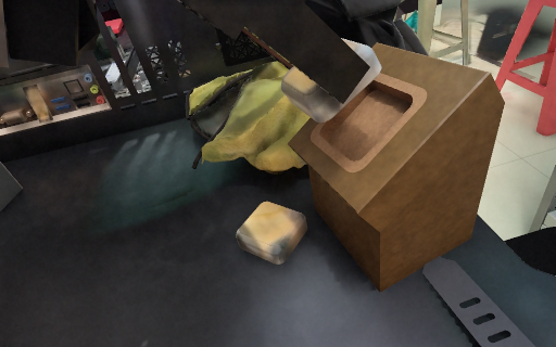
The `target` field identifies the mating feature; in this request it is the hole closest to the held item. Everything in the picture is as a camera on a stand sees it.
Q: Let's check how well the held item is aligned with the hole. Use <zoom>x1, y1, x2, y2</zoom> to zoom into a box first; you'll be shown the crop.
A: <zoom>250, 20, 470, 240</zoom>
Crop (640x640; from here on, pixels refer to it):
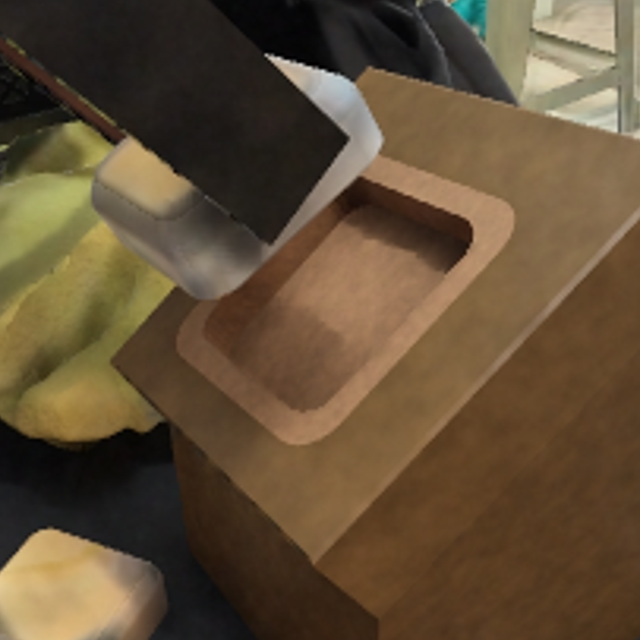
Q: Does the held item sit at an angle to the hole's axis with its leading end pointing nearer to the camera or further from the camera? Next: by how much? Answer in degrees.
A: 1° nearer
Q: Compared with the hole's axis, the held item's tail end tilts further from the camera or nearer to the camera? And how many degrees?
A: 1° further
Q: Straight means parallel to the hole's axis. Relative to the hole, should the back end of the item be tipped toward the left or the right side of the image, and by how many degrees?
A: Toward the left side, 7 degrees
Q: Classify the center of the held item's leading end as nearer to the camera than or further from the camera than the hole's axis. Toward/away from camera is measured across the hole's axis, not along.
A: further
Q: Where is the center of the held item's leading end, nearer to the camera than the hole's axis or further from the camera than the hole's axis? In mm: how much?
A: 1.6 mm further
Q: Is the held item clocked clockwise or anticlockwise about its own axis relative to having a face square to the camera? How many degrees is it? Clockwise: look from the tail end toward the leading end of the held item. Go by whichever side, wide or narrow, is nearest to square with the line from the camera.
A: 15° anticlockwise
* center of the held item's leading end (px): [244, 196]
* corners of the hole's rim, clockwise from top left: [340, 166], [489, 228], [308, 424], [192, 331]
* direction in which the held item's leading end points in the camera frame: [0.57, 0.57, 0.59]
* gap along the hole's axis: 21.8 mm
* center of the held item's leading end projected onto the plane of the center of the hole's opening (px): [320, 281]
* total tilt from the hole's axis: 7°
